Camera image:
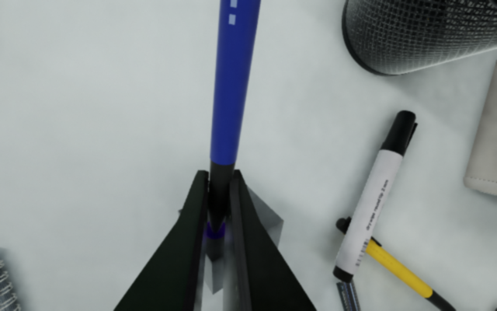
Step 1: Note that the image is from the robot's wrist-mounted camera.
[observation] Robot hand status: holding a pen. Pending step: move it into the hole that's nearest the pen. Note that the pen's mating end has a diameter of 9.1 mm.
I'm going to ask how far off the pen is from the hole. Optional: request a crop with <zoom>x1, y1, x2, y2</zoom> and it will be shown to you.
<zoom>150, 170, 250, 270</zoom>
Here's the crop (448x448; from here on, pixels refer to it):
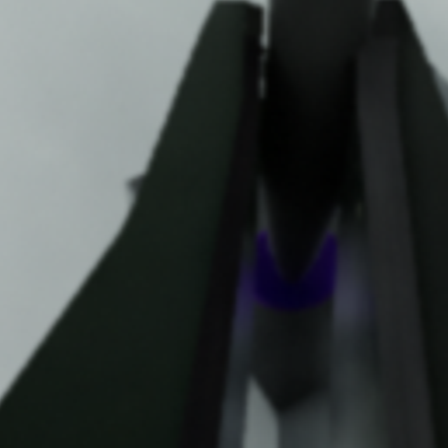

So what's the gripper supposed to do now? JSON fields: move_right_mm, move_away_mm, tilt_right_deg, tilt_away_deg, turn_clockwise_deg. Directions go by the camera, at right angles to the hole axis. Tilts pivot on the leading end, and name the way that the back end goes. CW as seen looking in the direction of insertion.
{"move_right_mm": 0.2, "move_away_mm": 1.6, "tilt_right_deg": -5, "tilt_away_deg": 0, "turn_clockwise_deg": 0}
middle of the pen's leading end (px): (292, 273)
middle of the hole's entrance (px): (293, 264)
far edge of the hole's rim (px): (293, 225)
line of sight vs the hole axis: 38°
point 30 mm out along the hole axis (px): (290, 51)
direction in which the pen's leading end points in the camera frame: [-0.15, 0.82, 0.55]
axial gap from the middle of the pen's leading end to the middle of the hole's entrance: 1 mm
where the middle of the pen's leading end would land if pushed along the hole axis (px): (292, 277)
